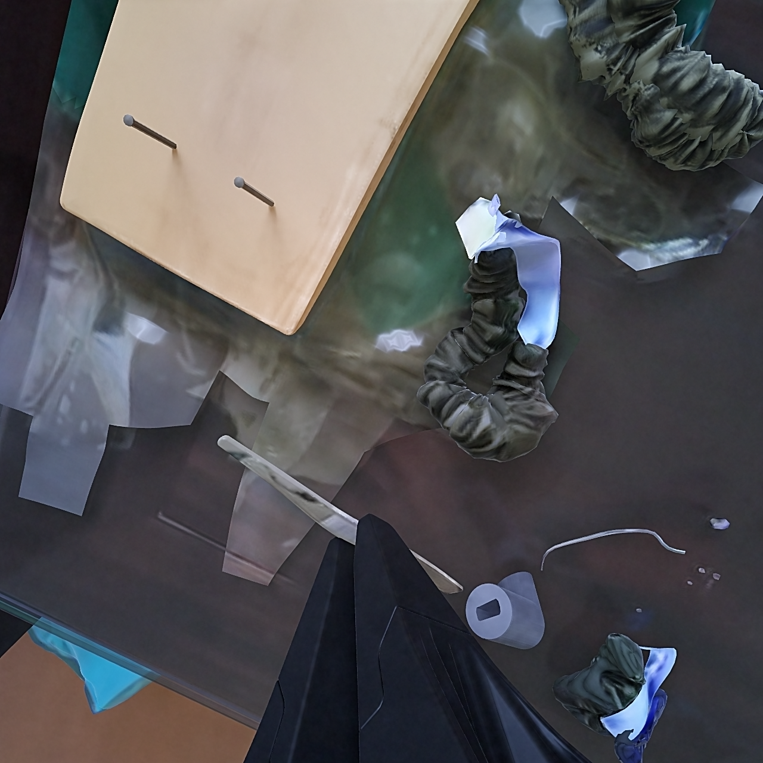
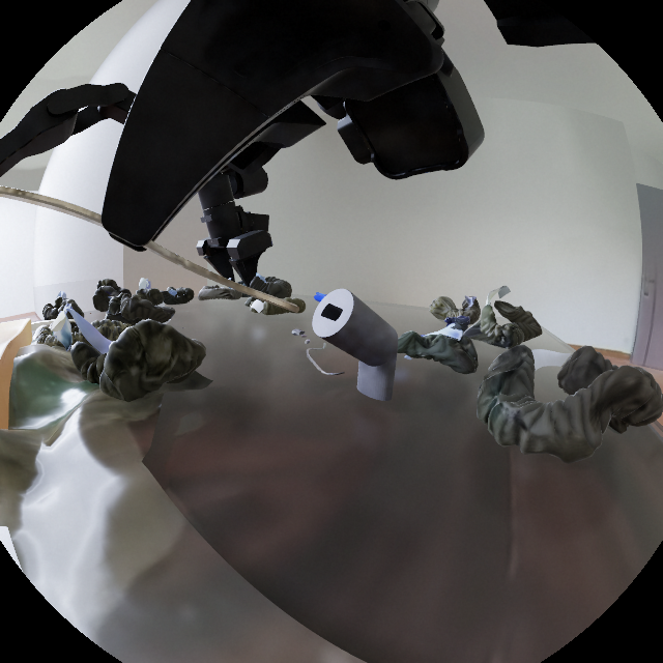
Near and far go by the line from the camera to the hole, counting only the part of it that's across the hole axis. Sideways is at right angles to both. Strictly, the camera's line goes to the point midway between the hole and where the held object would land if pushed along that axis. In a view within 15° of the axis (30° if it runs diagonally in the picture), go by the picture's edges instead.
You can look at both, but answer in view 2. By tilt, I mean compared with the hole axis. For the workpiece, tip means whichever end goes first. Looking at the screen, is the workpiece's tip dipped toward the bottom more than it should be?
No
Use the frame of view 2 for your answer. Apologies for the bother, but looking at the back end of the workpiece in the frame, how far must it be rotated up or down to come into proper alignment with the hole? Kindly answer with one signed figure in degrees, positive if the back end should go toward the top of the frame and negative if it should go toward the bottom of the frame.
+8.4°
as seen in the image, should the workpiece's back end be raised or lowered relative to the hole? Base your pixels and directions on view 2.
it should be raised.
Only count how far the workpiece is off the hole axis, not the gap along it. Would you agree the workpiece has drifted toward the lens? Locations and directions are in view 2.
Yes
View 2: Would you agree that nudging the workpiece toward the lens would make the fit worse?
Yes
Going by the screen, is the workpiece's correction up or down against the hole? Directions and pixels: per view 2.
The correction is up on the screen.
